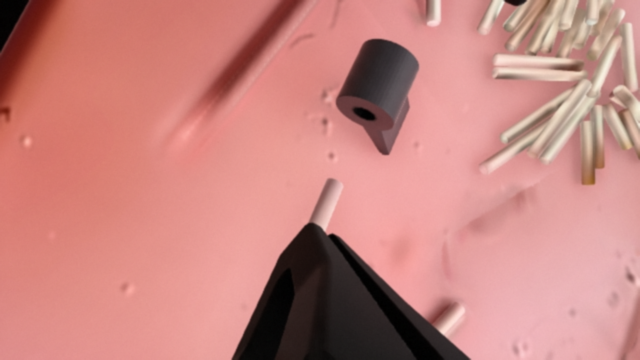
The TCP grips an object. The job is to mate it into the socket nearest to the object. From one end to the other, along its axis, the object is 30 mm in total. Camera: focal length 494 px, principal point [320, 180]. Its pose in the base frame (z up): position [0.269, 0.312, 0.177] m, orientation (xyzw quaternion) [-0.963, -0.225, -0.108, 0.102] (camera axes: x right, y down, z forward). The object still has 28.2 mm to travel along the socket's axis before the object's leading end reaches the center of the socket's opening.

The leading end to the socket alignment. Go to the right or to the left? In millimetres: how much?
left, 1 mm
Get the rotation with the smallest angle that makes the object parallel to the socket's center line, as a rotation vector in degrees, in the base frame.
[2, 0, -2]
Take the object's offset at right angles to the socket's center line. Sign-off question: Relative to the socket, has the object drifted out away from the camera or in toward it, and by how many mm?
In toward the camera, 16 mm
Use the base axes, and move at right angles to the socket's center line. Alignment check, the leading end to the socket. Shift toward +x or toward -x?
+x
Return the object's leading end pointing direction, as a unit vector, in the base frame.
[-0.03, 1.00, -0.04]
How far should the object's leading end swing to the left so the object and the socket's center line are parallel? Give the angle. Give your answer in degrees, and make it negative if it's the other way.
-2
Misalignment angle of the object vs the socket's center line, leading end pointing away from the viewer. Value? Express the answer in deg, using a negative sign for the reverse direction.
+2
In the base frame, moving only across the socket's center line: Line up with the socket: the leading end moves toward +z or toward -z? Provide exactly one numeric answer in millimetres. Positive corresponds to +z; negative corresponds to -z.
-15
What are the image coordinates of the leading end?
[335, 181]
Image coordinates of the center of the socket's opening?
[364, 114]
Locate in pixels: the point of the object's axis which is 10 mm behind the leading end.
[321, 214]
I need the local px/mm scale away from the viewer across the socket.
1.3
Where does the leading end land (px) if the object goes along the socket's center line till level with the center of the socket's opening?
[375, 95]
